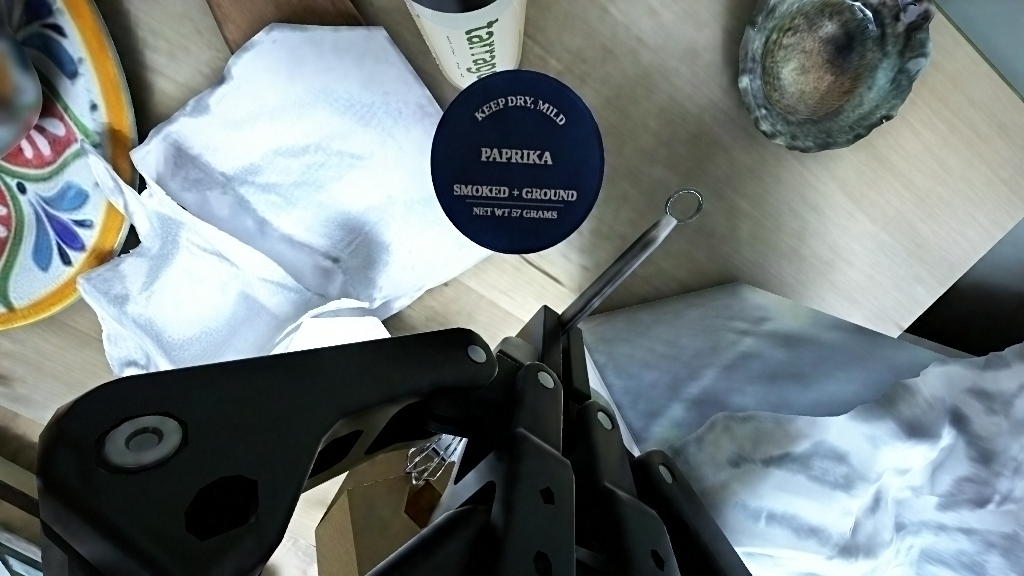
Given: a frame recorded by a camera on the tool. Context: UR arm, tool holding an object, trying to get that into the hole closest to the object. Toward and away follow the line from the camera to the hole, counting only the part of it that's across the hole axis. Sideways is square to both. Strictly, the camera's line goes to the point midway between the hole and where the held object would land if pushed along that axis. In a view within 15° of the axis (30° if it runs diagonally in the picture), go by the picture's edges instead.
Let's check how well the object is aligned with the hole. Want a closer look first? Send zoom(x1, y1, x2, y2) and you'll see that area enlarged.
zoom(320, 420, 460, 560)
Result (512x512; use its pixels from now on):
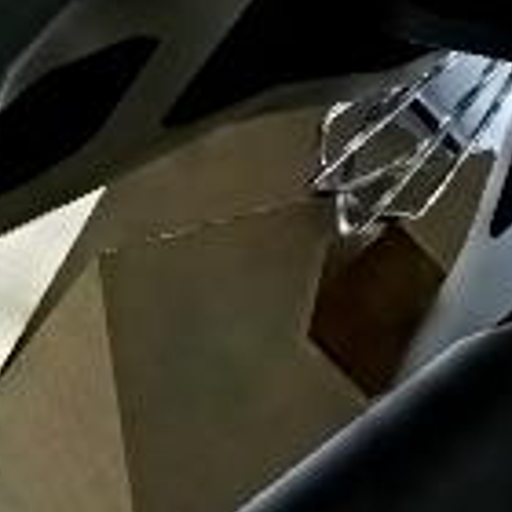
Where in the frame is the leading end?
(339, 197)
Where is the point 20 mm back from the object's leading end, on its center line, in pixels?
(407, 130)
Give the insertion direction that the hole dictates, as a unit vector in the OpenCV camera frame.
[-0.57, 0.71, 0.42]
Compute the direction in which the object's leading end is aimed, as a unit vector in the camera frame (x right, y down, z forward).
[-0.58, 0.69, 0.44]
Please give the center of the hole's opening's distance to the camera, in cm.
20.3 cm
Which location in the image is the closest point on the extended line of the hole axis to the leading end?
(399, 290)
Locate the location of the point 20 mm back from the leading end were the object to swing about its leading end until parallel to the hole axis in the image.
(406, 125)
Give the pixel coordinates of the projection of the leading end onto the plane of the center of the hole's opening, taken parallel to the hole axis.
(324, 213)
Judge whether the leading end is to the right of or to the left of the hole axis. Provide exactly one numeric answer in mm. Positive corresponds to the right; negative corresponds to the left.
-14.5
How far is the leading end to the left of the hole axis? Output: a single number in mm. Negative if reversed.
14.5
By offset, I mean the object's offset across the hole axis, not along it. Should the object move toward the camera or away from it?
toward
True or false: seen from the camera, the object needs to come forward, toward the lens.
True
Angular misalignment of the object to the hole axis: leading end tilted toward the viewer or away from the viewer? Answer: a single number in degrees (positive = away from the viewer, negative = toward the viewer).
1
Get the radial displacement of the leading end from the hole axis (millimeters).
14.6
